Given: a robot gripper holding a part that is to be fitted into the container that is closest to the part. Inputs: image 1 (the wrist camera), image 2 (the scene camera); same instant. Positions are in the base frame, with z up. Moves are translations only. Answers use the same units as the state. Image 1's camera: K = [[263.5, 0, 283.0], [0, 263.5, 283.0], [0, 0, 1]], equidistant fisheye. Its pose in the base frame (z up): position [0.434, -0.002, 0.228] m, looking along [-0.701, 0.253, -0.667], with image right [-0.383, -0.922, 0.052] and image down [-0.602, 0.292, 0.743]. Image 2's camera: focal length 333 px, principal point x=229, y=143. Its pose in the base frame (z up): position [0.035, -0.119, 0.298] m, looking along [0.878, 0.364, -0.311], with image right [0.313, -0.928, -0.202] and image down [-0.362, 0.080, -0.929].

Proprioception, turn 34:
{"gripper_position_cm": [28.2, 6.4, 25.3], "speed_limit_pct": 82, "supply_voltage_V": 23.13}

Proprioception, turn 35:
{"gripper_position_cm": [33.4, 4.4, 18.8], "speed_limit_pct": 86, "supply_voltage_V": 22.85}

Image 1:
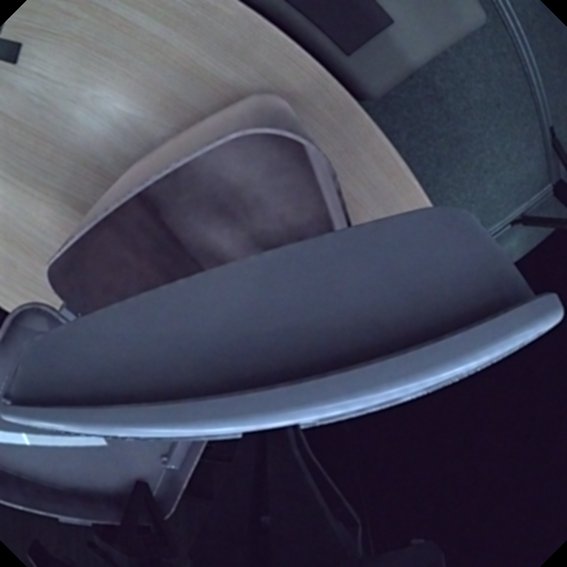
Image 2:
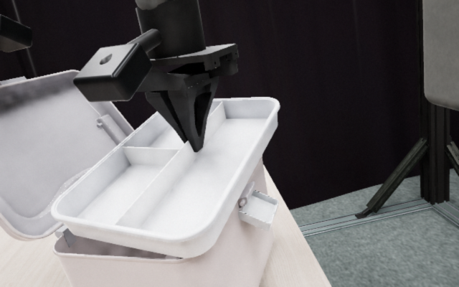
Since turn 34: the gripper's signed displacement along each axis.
[5.2, -2.0, -6.5]
